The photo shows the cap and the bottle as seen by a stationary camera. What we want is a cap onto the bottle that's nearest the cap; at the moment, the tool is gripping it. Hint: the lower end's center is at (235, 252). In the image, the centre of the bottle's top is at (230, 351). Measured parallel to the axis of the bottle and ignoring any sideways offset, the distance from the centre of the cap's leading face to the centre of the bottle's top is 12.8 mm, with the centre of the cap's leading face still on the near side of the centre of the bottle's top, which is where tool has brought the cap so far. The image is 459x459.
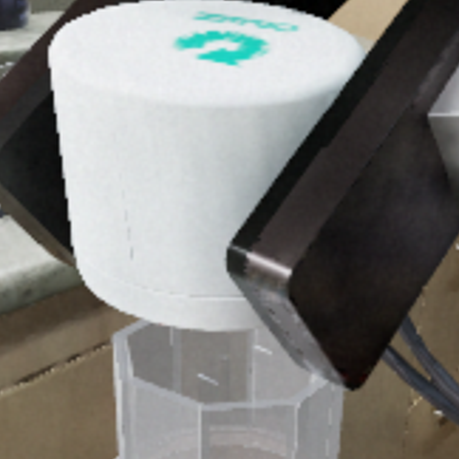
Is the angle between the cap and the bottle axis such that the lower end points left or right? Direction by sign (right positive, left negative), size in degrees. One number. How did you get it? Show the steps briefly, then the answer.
Lower end at (235, 252)
20 mm back along its center line: (219, 76)
If it were straight, that would be at (239, 72)
The difference has a component of 20.7 px left
At about 10.46 px/mm, that's 20.7 / 10.46 = 2.0 mm
Its top leans asin(2.0 / 20) = 6° that way, so its lower end points right
=> +6
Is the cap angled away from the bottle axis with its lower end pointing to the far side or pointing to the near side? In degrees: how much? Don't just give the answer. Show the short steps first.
If it were straight, the cap would be seen about 66° from end-on
It's seen about 61° from end-on
Its top leans 66 - 61 = 5° to the near side, so its lower end points to the far side
=> Far side, 5°
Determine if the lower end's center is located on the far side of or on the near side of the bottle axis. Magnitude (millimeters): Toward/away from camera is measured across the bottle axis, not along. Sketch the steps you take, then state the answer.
Lower end at (235, 252), bottle at (230, 351)
Gap along the axis ≈ 12.8 mm
Pushed straight on, it lands at (233, 350)
Its miss has a component of 0.3 px to the far side
Scale that way ≈ 4.15 px/mm
Offset = 0.3 / 4.15 = 0.1 mm
=> Far side, 0.1 mm
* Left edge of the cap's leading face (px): (78, 254)
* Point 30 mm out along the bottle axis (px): (236, 99)
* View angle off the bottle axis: 60°
